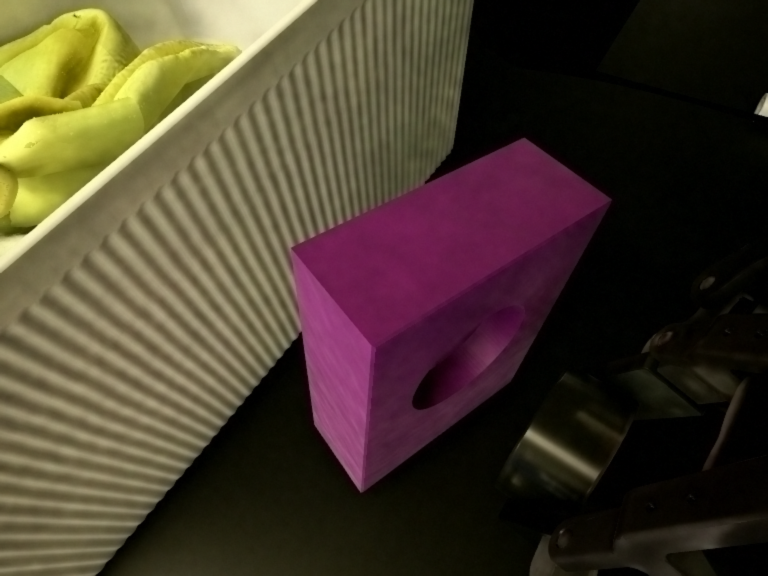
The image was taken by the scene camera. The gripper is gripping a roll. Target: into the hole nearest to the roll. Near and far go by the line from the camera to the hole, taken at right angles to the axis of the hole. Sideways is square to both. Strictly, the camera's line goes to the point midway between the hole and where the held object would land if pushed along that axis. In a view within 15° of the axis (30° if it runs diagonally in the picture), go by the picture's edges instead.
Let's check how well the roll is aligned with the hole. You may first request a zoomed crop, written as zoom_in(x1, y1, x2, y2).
zoom_in(320, 200, 650, 530)
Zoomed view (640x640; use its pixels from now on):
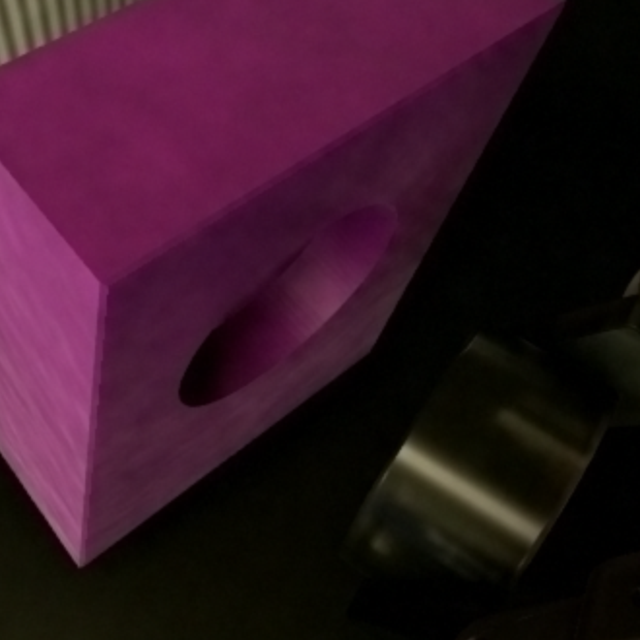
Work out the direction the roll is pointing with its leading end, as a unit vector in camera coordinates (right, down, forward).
[-0.77, -0.48, 0.42]
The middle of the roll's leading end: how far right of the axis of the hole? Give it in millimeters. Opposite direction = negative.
0.2
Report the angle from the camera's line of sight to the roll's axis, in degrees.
87°
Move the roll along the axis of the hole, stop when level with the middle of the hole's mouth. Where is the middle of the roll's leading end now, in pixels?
(292, 308)
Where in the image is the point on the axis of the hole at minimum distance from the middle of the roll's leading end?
(411, 436)
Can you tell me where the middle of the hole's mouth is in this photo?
(291, 308)
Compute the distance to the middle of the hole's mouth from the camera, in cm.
18.1 cm
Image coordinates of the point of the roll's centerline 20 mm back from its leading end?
(524, 509)
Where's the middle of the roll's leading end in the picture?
(412, 435)
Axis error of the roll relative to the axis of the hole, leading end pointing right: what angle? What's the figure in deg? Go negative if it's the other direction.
-14
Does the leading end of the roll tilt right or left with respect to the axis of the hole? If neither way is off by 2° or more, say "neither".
Left
